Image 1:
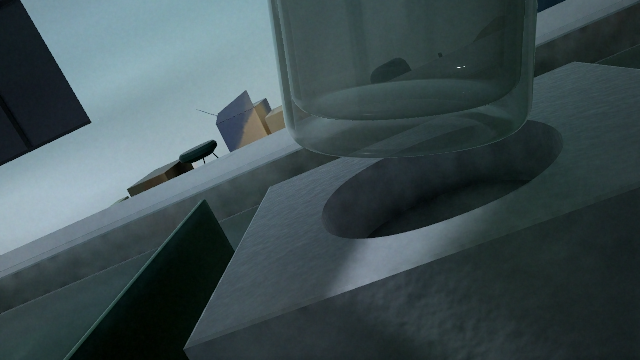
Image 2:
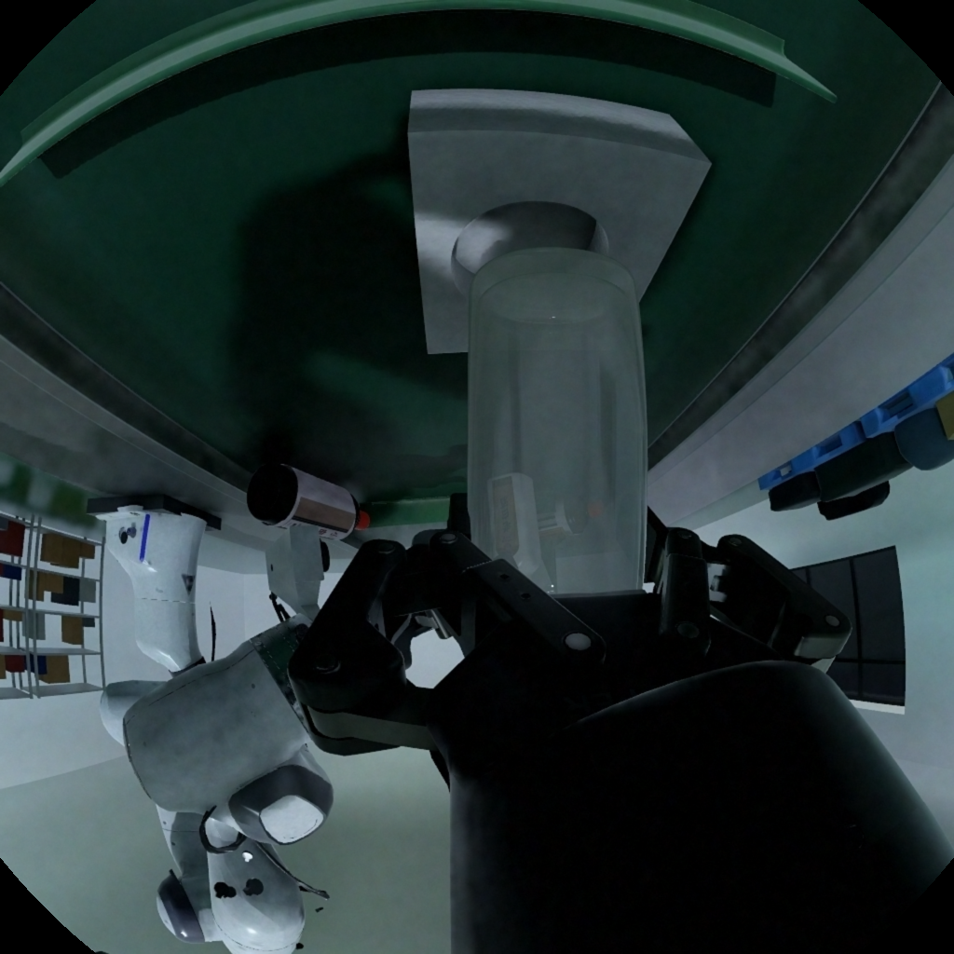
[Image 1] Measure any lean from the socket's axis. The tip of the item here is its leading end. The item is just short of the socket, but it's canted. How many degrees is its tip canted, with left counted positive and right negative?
+18°
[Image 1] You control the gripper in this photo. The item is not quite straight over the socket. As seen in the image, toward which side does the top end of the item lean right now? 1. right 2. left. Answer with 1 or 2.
1
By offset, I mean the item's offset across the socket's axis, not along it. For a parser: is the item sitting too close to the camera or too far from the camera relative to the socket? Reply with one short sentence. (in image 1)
It is too far from the camera.
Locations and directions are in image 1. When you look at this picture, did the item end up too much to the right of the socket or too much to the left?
left
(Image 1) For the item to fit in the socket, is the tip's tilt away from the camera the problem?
Yes
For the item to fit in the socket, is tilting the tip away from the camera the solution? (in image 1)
No
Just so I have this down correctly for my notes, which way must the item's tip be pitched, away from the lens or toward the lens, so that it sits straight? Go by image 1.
Toward
